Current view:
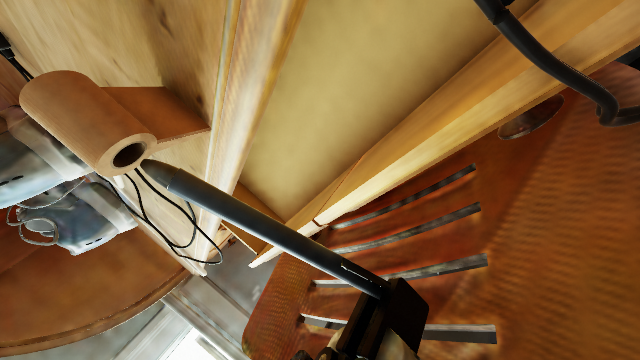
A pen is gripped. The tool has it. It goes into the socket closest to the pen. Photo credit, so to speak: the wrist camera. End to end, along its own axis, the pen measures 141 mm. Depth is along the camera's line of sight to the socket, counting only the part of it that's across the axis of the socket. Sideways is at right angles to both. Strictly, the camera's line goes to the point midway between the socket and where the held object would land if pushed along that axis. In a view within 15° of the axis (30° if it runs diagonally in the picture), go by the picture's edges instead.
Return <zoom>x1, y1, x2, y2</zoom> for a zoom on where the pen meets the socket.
<zoom>60, 90, 240, 270</zoom>
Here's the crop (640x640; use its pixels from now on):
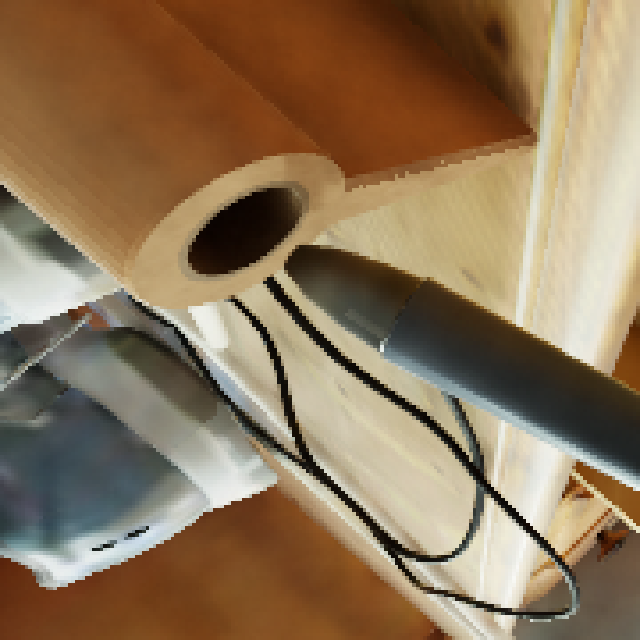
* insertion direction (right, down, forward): [-0.74, -0.67, -0.06]
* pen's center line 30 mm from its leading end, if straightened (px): (512, 447)
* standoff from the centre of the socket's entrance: 2.5 mm

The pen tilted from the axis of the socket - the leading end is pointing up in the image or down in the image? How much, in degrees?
down, 13.6°
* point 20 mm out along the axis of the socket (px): (404, 367)
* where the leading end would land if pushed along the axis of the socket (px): (272, 239)

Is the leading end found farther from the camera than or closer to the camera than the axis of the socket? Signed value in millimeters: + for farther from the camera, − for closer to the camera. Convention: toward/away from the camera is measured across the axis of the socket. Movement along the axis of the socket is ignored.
3.9
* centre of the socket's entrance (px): (247, 231)
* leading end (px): (290, 255)
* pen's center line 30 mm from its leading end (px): (558, 397)

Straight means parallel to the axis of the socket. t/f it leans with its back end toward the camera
false

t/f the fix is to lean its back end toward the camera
true
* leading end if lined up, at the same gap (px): (267, 248)
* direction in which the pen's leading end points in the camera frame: [-0.81, -0.52, -0.26]
